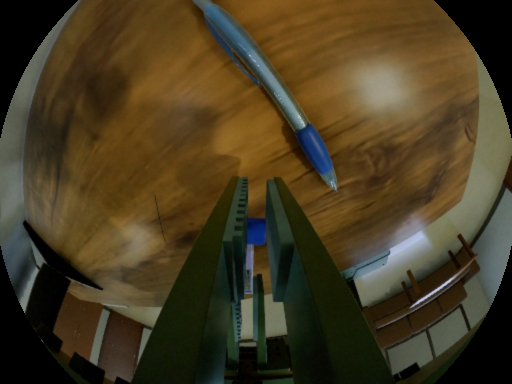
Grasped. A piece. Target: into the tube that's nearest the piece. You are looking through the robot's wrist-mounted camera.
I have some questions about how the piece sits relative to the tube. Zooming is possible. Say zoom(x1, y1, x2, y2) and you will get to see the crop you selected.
zoom(210, 200, 310, 300)
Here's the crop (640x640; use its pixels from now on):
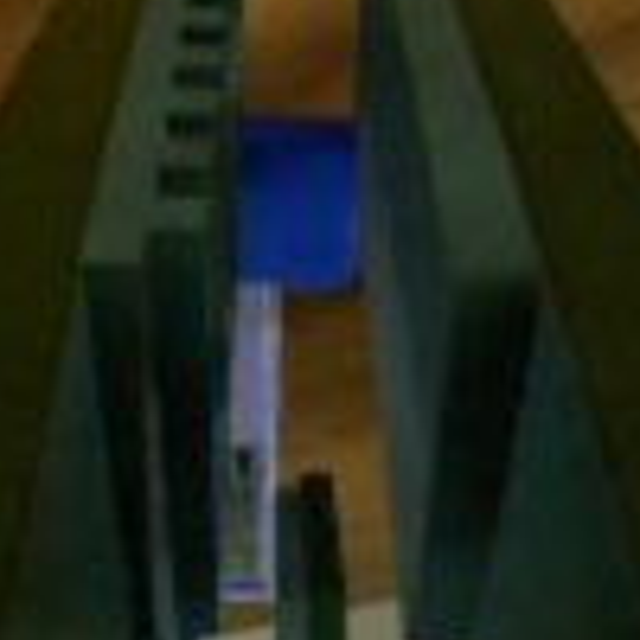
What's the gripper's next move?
Tilt the piece's rear end 17 degrees nearer to the camera, pivoting on its leading end. Turn it 3 degrees anticlockwise, as seen from its rear end. Move the piece 6.0 mm to the left and 4.4 mm further from the camera. Then guide it straight in.
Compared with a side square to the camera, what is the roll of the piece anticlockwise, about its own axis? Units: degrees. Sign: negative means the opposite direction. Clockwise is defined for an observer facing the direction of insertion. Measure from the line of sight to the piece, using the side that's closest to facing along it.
-1
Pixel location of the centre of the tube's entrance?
(216, 303)
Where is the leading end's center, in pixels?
(290, 272)
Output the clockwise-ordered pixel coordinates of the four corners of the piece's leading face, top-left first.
(231, 257), (351, 260), (352, 288), (228, 284)
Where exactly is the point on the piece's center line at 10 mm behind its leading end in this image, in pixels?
(292, 162)
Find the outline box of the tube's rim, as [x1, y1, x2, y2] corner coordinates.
[160, 285, 272, 321]
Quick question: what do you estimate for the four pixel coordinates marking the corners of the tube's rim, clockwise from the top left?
(162, 285), (271, 286), (272, 321), (160, 321)
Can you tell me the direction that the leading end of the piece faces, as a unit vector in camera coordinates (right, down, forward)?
[-0.02, 0.93, 0.36]
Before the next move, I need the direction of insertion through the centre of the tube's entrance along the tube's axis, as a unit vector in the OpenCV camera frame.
[-0.01, 0.79, 0.61]
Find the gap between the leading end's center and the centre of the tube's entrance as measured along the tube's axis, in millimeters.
10.4 mm
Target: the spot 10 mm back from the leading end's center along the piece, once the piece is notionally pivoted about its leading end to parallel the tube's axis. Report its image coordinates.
(292, 189)
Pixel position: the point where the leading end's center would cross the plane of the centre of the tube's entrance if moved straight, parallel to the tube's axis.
(289, 345)
